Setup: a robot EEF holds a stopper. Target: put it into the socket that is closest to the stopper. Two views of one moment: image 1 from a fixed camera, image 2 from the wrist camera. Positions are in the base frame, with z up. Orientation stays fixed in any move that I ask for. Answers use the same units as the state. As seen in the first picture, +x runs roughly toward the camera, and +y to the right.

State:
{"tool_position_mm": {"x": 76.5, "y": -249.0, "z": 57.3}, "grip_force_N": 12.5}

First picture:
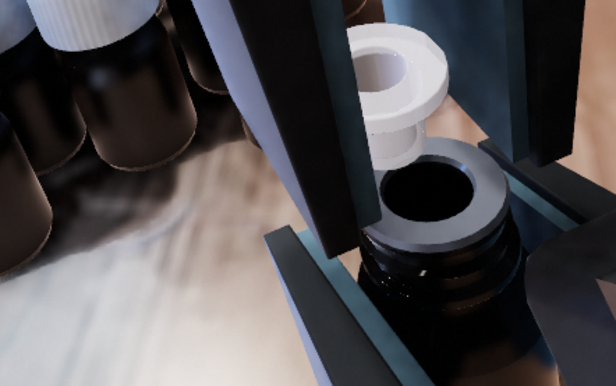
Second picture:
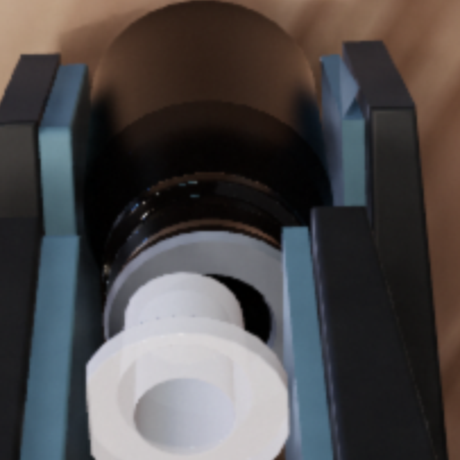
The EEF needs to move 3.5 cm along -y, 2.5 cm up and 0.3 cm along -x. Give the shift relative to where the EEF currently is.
{"x": -3.0, "y": -35.0, "z": 25.0}

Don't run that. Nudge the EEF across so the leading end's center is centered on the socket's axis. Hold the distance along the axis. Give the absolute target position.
{"x": 80.7, "y": -245.8, "z": 57.3}

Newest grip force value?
12.5 N
